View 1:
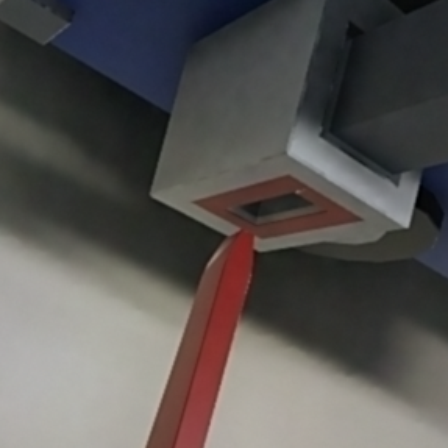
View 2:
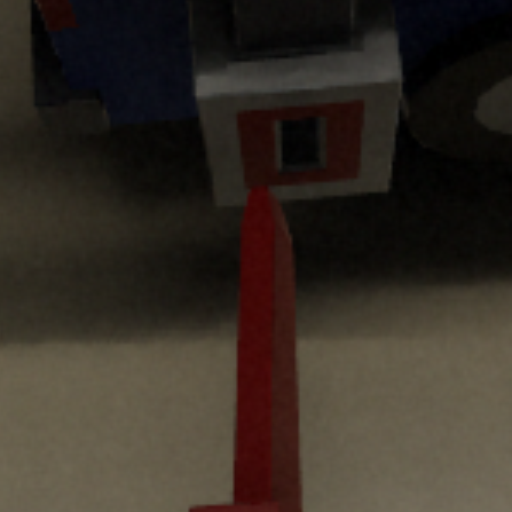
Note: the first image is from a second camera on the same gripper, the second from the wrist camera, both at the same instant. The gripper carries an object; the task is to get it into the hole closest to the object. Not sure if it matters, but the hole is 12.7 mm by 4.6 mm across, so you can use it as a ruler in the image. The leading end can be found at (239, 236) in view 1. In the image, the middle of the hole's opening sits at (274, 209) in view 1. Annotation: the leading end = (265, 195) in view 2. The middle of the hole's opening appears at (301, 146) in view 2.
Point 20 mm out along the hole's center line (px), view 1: (236, 350)
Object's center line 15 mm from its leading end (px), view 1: (204, 342)
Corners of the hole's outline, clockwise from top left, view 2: (278, 122), (323, 119), (321, 167), (280, 171)
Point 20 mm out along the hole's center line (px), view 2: (317, 310)
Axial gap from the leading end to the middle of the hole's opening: 6 mm
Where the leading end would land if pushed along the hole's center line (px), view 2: (261, 148)
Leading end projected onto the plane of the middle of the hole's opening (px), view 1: (250, 195)

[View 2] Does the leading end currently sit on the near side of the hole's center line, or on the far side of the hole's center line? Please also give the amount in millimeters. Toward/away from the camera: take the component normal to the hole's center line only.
0 mm

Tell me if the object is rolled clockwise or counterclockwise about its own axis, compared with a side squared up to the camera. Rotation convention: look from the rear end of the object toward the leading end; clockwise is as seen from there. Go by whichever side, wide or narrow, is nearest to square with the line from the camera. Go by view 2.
Counterclockwise

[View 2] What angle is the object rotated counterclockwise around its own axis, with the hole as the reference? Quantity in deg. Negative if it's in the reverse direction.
16

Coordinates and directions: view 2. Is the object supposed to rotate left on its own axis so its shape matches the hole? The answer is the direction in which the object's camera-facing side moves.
No
